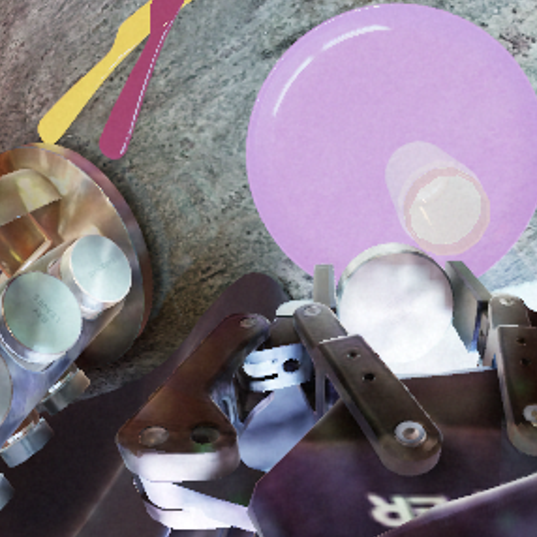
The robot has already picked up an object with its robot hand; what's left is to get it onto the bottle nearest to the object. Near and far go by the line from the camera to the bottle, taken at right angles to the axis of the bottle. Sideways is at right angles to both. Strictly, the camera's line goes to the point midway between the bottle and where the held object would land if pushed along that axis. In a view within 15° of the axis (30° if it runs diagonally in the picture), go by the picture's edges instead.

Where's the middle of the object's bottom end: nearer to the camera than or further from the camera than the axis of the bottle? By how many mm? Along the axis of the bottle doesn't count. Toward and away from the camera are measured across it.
Further, 12 mm

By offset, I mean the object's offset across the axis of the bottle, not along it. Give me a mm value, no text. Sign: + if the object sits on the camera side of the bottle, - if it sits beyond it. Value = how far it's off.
-12

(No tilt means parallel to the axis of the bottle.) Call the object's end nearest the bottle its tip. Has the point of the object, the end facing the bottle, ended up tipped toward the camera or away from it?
Away from it

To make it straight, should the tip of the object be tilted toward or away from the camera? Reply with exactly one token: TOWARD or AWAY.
TOWARD

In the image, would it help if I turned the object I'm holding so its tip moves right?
Yes

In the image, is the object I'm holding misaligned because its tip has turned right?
No
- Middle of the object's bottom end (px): (391, 298)
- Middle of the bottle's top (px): (449, 215)
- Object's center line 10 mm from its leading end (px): (395, 306)
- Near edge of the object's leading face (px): (368, 248)
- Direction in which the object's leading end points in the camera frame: [0.01, -0.13, 0.99]
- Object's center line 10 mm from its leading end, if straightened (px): (393, 311)
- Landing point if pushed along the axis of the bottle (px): (386, 269)
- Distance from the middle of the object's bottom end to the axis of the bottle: 37 mm
